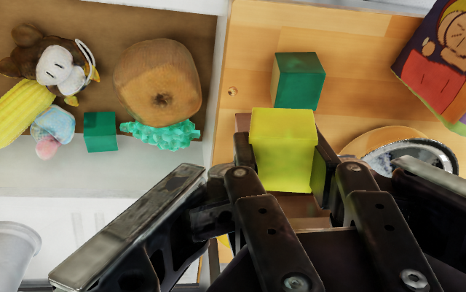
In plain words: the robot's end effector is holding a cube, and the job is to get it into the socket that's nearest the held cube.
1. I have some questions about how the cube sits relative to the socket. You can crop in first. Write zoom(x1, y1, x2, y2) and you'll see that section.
zoom(160, 100, 350, 290)
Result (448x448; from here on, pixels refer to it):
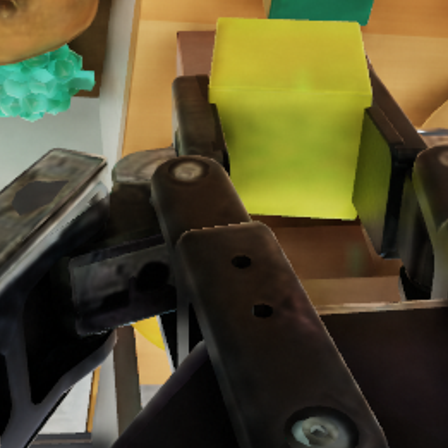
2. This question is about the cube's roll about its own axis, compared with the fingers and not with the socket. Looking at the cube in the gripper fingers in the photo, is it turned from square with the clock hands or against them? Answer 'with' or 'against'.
with
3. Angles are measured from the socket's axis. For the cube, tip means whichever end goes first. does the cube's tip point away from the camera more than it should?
no
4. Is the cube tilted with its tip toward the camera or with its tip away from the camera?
It's tilted 2° with its tip toward the camera.
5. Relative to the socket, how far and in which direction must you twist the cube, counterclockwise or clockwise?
Twist it 9° counterclockwise.
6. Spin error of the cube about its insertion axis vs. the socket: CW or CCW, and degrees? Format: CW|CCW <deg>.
CW 9
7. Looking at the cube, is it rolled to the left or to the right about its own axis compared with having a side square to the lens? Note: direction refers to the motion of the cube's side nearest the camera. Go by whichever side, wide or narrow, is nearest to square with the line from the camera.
Right
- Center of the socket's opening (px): x=312, y=222
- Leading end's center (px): x=280, y=173
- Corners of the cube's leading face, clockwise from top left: x=215, y=131, x=346, y=138, x=356, y=221, x=206, y=213
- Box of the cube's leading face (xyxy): [206, 131, 356, 221]
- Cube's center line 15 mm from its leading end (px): x=284, y=114
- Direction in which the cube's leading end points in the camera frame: [0.02, 0.84, 0.54]
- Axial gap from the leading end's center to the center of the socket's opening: 13.2 mm
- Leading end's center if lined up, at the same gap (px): x=318, y=176
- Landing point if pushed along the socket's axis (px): x=276, y=219
